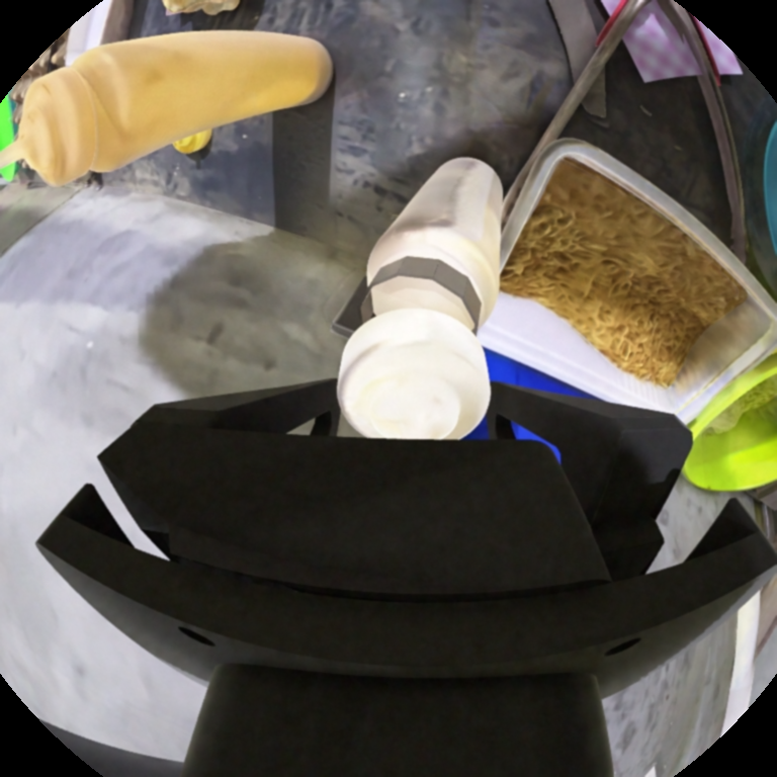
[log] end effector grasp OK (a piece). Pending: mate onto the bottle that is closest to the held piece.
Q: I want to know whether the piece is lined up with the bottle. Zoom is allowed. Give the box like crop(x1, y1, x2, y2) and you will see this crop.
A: crop(280, 270, 530, 520)
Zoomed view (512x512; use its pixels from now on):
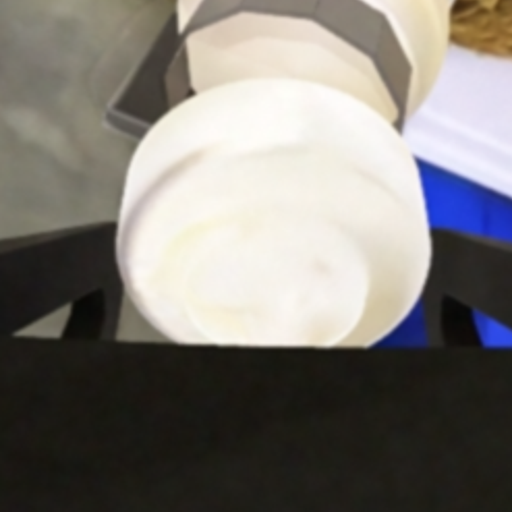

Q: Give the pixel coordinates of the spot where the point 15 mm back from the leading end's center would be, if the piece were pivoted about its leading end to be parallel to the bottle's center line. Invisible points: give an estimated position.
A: (252, 271)

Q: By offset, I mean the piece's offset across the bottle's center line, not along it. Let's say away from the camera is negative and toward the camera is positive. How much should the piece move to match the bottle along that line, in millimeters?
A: +3.6 mm

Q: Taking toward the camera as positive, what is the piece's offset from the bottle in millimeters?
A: -3.6 mm

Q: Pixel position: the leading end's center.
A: (274, 206)

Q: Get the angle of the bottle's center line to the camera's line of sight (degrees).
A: 42

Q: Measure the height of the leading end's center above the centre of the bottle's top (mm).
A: 19.2

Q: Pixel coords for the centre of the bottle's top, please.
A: (277, 116)

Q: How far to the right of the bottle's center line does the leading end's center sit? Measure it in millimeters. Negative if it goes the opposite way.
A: +5.1

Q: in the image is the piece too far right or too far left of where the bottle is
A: too far right

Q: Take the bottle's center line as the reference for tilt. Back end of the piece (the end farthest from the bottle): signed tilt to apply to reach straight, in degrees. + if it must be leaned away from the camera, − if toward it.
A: 7°

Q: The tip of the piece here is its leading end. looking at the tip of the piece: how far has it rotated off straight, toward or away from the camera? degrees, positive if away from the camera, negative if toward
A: +7°

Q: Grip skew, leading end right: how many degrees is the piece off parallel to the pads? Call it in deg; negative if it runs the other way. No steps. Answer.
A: 0
